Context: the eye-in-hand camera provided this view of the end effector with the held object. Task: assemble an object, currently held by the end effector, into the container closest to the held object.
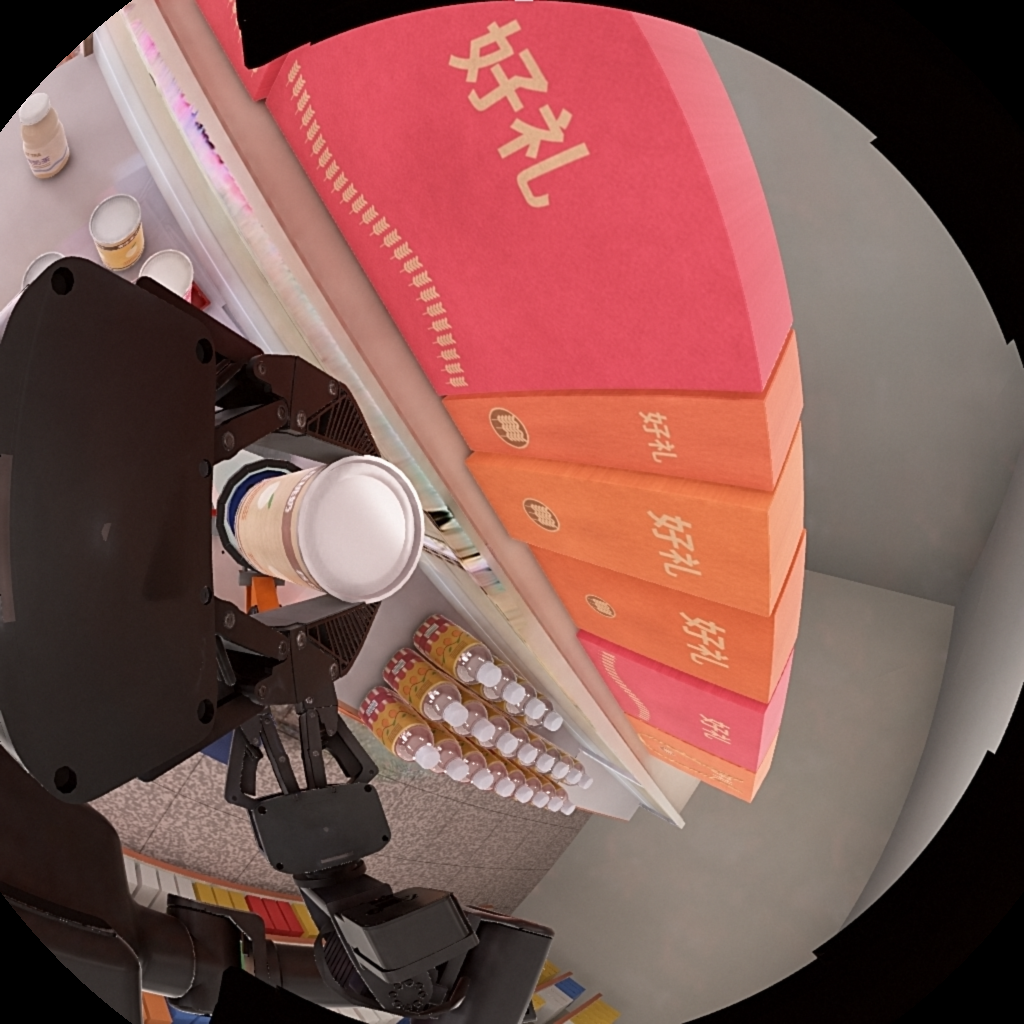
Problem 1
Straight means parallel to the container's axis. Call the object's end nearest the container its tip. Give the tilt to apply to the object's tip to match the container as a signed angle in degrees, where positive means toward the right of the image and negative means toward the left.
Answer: +8.9°

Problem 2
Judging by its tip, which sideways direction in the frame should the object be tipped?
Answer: Right

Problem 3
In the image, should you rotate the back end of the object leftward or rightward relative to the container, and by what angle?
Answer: Leftward, 8.9°

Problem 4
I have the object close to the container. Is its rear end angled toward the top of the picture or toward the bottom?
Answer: Top
